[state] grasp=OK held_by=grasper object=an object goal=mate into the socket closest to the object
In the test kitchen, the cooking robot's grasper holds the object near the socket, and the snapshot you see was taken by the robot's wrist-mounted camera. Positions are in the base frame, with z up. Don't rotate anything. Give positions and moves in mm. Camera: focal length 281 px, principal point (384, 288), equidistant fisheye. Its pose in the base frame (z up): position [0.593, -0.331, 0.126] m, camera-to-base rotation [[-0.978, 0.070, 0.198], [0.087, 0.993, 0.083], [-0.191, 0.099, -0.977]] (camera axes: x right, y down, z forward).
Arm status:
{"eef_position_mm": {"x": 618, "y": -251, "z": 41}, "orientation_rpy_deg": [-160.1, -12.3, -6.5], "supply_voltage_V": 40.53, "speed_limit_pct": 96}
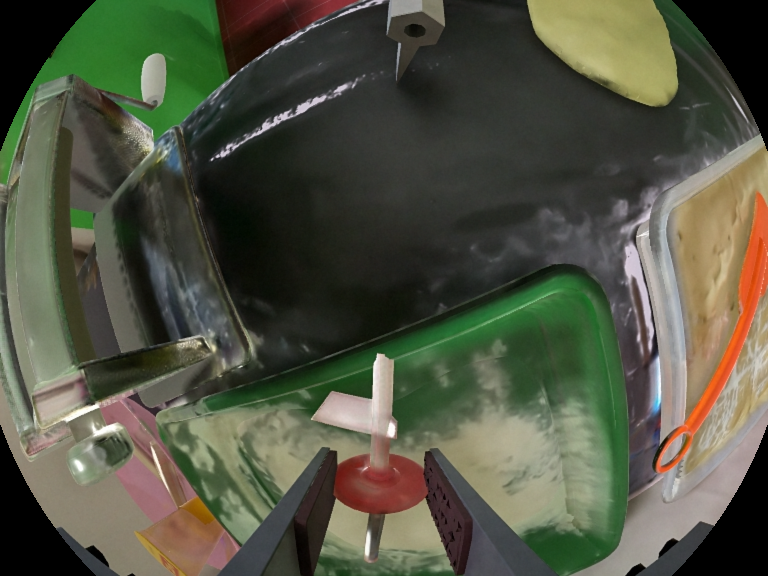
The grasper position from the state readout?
{"x": 618, "y": -251, "z": 41}
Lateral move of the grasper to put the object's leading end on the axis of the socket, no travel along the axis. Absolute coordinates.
{"x": 612, "y": -250, "z": 40}
